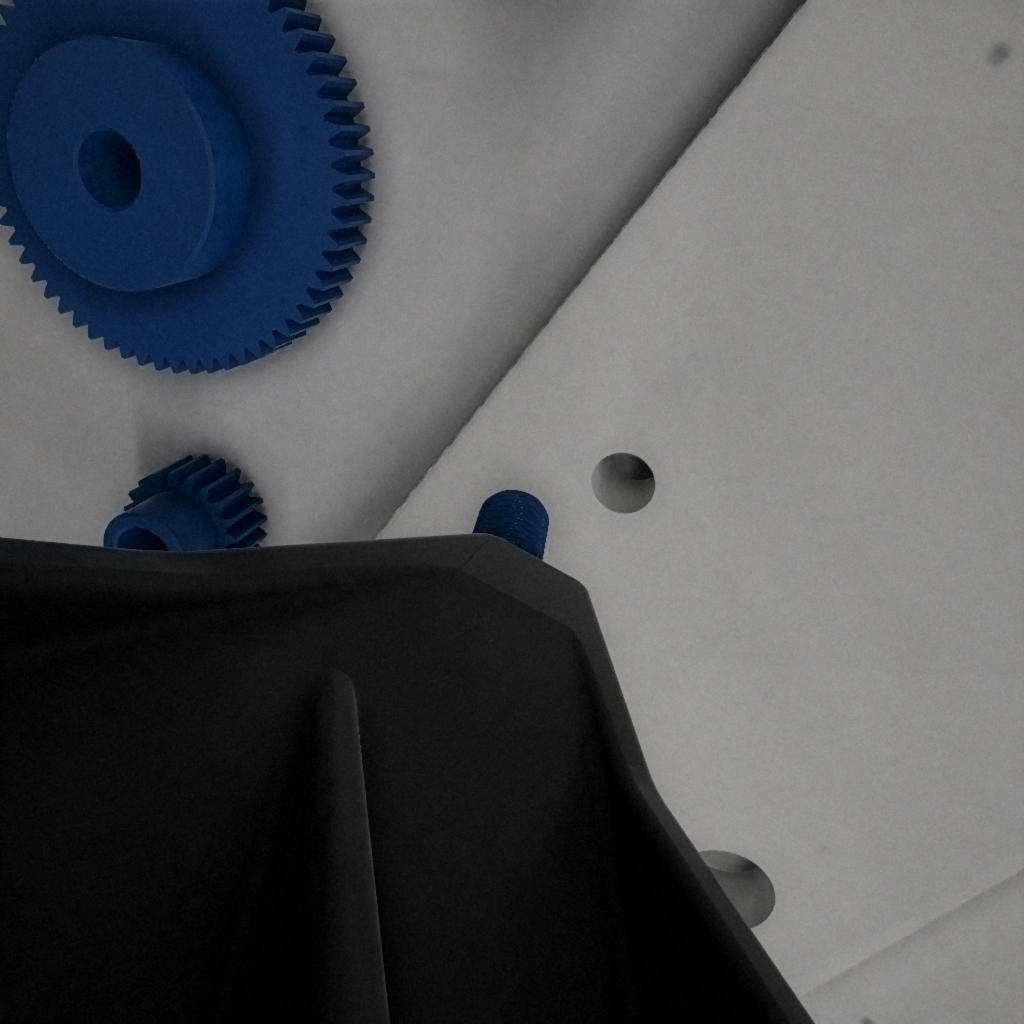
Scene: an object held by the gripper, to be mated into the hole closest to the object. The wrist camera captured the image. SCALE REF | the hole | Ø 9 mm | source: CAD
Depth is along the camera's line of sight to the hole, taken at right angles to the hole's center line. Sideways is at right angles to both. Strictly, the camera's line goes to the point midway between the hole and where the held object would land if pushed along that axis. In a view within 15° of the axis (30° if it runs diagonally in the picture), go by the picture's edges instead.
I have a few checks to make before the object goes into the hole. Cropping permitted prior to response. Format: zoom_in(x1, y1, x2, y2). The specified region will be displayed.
zoom_in(440, 340, 710, 610)
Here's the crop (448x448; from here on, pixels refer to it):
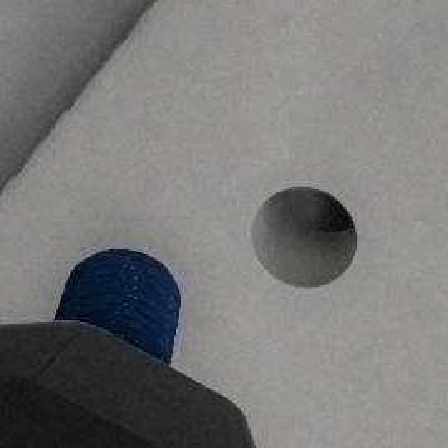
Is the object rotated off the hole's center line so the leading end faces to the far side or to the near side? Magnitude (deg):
near side, 1°
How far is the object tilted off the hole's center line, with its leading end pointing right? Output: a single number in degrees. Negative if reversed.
-11
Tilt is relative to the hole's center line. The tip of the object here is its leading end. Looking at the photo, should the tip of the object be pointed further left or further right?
It should be pointed further right.
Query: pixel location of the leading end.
[122, 298]
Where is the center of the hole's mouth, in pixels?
[303, 238]
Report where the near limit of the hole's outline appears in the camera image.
[329, 196]
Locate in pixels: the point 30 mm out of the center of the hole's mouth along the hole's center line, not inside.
[228, 387]
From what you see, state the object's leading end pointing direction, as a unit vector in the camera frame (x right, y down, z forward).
[0.13, -0.47, 0.87]
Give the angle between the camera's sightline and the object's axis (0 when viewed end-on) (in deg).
30°
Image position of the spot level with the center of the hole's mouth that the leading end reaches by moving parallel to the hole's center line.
[208, 181]
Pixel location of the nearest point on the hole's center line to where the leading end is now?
[238, 368]
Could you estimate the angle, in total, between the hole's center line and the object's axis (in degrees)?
11°
